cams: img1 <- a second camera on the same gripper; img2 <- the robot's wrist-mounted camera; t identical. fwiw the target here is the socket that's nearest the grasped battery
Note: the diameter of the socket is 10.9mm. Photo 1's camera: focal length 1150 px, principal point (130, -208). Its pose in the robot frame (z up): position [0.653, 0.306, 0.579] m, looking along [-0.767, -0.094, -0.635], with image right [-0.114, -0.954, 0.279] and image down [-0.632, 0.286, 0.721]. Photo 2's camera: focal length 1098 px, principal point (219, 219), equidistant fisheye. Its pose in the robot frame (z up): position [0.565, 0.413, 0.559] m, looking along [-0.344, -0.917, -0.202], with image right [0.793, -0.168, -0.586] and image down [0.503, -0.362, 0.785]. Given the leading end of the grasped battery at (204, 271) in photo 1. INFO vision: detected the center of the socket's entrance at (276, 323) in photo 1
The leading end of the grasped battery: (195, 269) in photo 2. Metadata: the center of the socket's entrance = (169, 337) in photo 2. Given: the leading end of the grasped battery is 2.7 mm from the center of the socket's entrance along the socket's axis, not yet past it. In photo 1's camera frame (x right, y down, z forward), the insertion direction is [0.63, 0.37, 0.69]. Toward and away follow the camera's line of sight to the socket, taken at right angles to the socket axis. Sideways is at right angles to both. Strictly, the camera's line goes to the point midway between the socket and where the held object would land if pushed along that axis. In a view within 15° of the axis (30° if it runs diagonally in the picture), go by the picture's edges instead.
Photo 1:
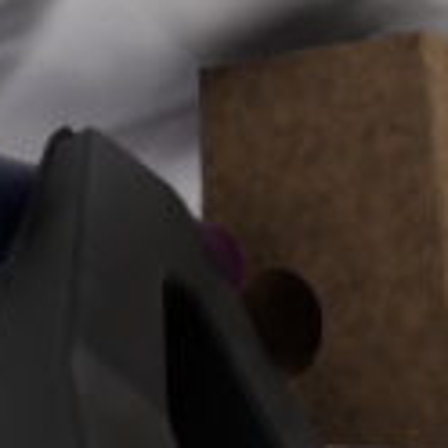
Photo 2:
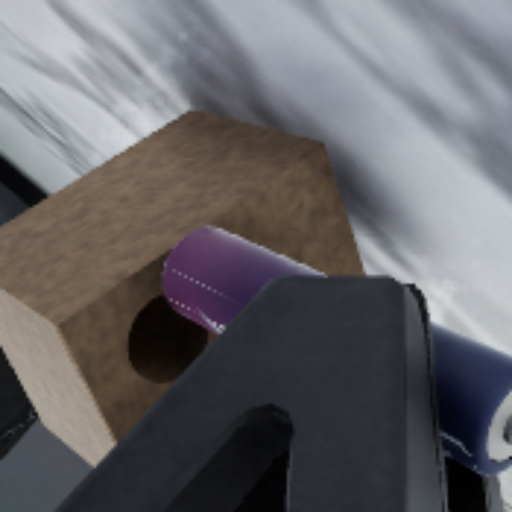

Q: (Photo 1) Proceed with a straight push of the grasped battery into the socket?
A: No. Tilt the grasped battery's back end 4° toward the bottom of the picture and 5° away from the viewer, pivoting on its leading end. Move the grasped battery 4.3 mm toward the bottom of the picture and 7.6 mm toward the viewer. Then slide it straight in.
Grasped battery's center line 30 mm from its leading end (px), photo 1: (37, 226)
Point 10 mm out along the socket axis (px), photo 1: (222, 318)
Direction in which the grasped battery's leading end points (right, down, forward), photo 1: [0.54, 0.44, 0.72]
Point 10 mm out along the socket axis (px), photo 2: (219, 366)
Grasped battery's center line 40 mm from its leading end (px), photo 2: (485, 408)
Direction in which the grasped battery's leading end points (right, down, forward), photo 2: [-0.63, -0.27, 0.73]
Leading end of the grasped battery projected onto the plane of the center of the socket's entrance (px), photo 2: (182, 262)
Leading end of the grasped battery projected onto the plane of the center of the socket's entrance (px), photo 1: (219, 273)
